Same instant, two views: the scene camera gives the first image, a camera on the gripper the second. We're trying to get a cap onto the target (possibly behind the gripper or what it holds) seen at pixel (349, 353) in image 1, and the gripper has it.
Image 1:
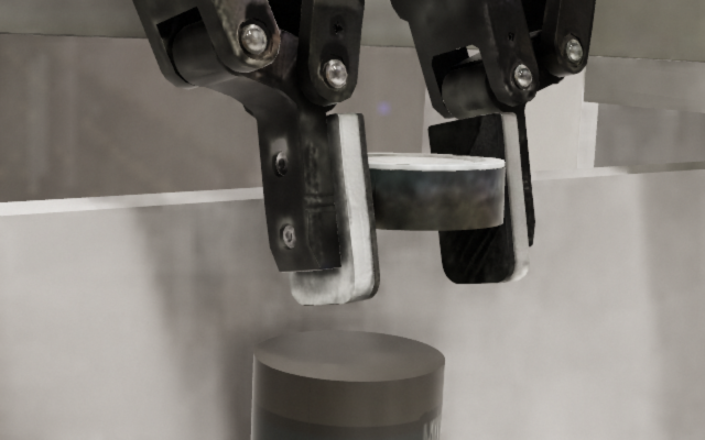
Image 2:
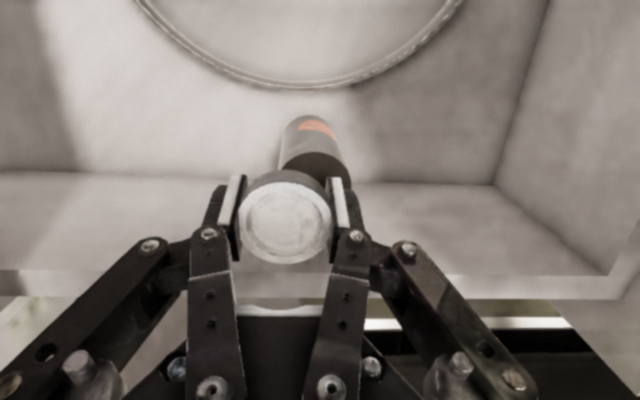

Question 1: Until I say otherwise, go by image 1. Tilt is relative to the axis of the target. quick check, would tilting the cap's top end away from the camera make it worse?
yes

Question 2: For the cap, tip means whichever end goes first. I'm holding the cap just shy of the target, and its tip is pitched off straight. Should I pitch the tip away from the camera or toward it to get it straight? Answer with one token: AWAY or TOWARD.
AWAY

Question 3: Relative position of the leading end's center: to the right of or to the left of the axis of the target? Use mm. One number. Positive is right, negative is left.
+11

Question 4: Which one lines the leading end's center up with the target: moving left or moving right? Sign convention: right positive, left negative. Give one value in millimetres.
-11

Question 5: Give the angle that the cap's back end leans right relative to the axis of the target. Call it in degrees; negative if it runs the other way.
-1

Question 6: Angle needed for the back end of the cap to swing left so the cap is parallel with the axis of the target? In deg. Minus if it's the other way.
-1

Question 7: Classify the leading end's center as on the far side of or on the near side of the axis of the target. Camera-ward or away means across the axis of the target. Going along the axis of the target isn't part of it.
Far side

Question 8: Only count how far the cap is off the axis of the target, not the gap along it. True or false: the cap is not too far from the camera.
False
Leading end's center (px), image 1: (408, 219)
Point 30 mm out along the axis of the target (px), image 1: (355, 212)
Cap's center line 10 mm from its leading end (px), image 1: (409, 172)
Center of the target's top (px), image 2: (313, 188)
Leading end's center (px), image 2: (286, 210)
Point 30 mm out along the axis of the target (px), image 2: (316, 215)
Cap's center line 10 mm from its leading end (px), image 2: (285, 222)
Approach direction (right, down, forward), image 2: [-0.06, -0.44, 0.90]
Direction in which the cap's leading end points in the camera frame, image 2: [-0.05, -0.48, 0.87]
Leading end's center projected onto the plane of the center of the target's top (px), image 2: (287, 185)
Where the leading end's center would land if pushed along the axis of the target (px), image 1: (401, 346)
